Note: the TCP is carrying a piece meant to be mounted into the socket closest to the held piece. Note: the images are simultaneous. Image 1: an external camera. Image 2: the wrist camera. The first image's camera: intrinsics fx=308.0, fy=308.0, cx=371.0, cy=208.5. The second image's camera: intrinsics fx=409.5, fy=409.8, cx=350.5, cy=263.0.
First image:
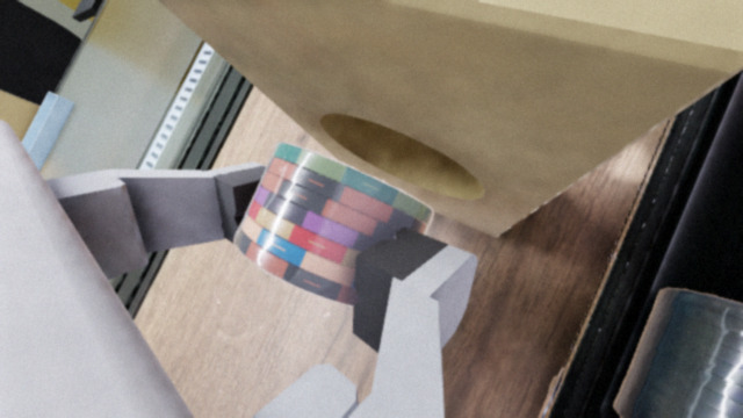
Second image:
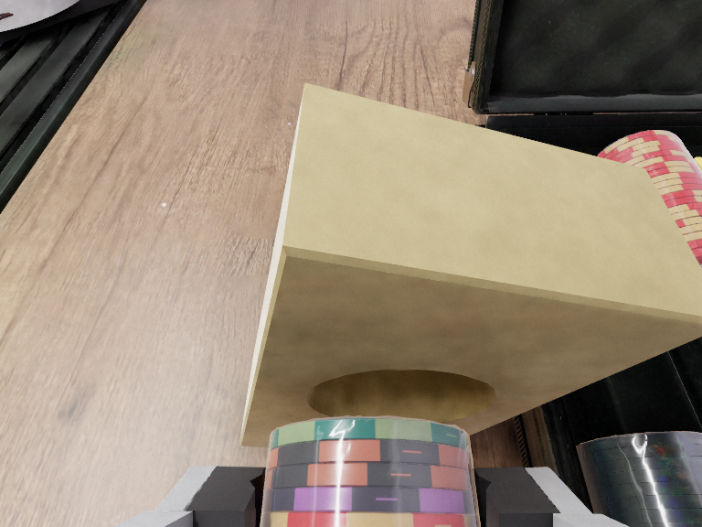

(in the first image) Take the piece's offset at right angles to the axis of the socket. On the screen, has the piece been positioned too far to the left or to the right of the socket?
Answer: It has been positioned too far to the left.
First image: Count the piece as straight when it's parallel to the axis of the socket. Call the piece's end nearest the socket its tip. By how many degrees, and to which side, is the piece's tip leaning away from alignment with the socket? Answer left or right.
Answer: 2 degrees, left
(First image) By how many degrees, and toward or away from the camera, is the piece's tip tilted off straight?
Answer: 2 degrees, toward the camera.
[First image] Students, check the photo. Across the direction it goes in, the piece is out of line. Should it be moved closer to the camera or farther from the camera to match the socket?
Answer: Closer
